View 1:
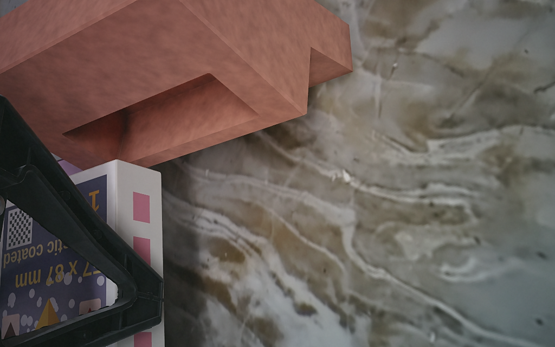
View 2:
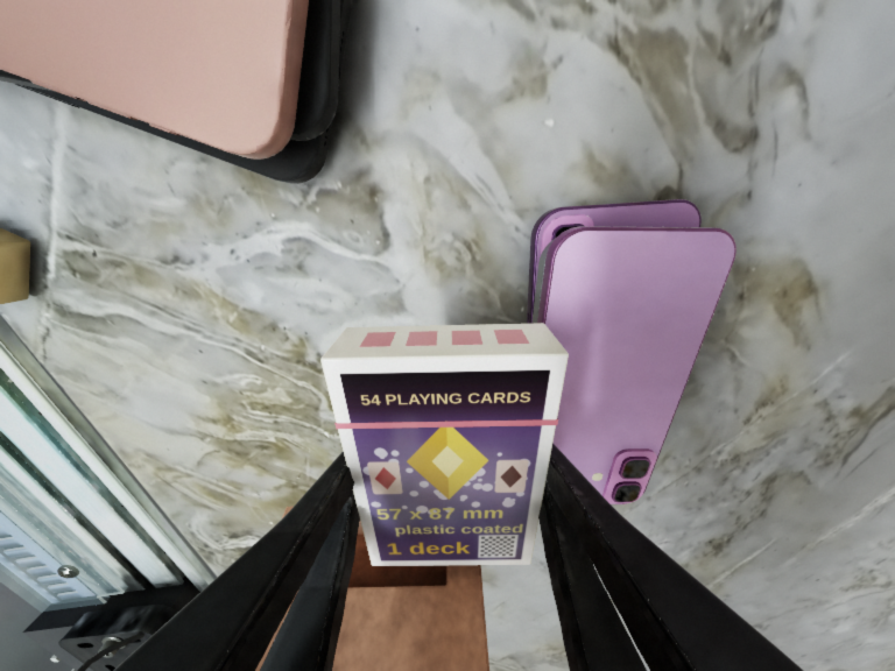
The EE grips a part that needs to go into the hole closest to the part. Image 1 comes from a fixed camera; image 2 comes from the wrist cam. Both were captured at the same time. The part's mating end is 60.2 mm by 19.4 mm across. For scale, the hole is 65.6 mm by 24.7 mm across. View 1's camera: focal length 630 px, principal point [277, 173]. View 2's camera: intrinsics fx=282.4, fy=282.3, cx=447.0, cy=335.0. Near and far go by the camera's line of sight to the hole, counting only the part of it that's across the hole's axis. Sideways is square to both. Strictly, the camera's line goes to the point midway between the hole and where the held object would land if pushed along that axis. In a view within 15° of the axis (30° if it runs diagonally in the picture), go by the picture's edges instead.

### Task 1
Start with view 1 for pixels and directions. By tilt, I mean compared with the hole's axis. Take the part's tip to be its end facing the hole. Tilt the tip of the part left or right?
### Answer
Right
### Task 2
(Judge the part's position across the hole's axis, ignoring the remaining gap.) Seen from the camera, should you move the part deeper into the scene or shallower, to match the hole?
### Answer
Shallower
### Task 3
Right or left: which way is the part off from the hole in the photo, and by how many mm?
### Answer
Left, 21 mm
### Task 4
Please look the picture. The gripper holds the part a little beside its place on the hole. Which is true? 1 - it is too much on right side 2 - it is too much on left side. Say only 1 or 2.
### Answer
2
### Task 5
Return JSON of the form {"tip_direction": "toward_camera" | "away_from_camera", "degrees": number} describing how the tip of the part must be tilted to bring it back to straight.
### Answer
{"tip_direction": "away_from_camera", "degrees": 8}
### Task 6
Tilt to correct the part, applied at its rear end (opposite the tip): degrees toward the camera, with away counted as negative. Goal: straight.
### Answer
8°
